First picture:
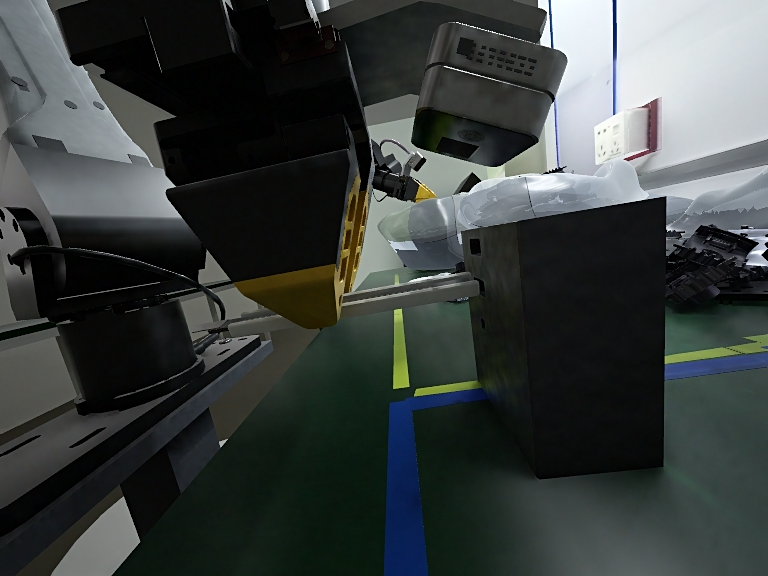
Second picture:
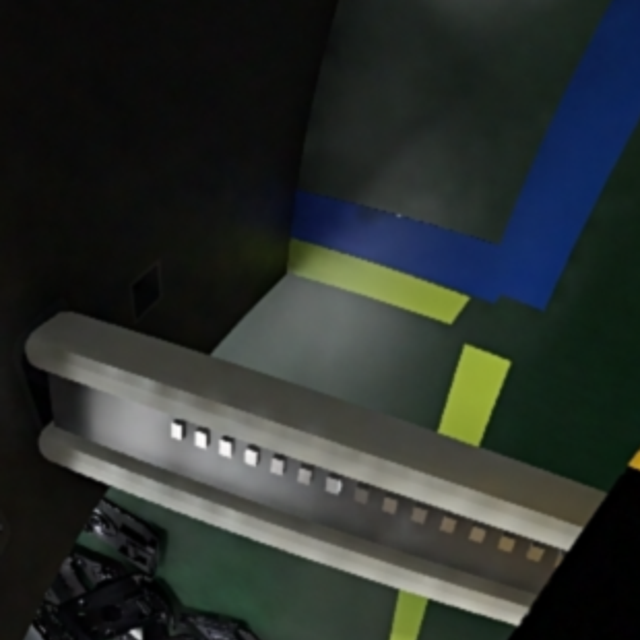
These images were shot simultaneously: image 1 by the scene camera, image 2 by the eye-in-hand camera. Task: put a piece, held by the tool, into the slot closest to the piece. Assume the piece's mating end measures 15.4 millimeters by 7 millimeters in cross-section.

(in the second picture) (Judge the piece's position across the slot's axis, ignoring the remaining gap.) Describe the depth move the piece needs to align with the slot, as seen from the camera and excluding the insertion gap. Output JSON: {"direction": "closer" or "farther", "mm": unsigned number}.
{"direction": "farther", "mm": 5.0}

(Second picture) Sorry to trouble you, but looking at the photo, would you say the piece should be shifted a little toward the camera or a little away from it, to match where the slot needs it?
away

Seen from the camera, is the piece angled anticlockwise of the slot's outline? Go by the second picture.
No

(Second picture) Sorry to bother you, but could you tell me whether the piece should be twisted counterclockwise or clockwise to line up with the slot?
Counterclockwise

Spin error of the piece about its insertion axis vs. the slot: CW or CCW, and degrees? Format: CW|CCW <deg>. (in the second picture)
CW 12

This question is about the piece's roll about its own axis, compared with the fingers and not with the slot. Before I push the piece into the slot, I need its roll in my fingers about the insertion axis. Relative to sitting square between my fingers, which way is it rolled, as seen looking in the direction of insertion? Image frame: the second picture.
Clockwise

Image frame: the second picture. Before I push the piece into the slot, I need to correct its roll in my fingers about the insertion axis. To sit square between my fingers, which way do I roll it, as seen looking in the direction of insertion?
Counterclockwise

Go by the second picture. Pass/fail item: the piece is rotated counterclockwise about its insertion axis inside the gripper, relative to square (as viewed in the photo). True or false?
False
